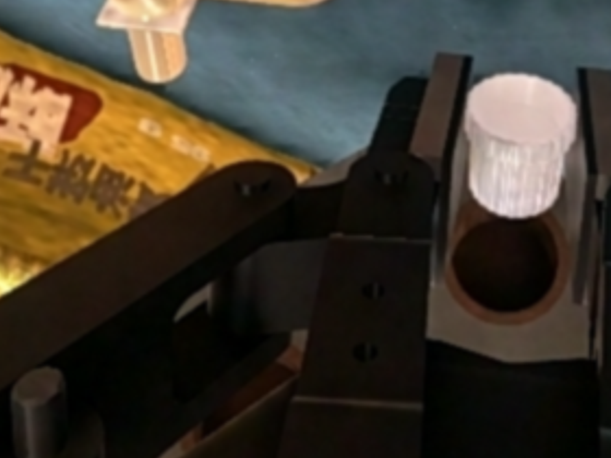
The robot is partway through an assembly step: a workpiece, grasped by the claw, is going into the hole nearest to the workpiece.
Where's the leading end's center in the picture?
(513, 186)
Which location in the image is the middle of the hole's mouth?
(504, 255)
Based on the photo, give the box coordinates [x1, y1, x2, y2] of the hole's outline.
[451, 202, 558, 312]
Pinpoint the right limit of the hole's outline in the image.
(557, 269)
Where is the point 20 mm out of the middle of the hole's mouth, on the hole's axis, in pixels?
(512, 220)
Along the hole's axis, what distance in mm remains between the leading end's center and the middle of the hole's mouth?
28 mm
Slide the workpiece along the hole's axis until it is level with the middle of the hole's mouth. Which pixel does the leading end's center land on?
(503, 238)
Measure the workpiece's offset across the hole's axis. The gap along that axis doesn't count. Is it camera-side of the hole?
No.
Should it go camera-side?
Yes.
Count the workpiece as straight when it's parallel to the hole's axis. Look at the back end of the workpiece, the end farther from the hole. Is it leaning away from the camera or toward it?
Away
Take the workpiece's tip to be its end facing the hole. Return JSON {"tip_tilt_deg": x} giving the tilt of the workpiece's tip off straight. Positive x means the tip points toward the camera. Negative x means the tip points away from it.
{"tip_tilt_deg": 26}
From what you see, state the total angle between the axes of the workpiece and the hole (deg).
26 degrees
